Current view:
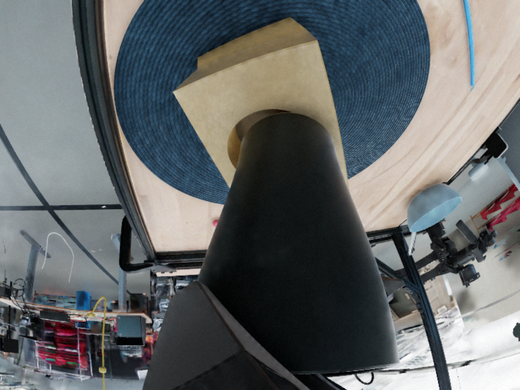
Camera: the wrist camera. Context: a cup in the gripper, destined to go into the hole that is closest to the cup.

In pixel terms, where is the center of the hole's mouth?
(273, 151)

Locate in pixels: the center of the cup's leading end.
(287, 152)

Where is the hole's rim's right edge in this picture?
(320, 153)

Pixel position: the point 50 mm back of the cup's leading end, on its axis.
(289, 209)

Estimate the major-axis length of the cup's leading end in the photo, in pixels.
90 px

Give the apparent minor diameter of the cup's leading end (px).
74 px

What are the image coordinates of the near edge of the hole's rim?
(273, 109)

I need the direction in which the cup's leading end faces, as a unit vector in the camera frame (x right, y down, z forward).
[0.07, -0.71, 0.70]

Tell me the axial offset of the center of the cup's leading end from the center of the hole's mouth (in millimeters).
1 mm

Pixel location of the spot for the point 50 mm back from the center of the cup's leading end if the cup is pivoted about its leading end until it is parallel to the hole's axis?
(288, 209)

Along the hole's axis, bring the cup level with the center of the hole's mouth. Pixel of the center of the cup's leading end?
(287, 151)

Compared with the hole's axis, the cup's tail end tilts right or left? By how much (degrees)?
0°
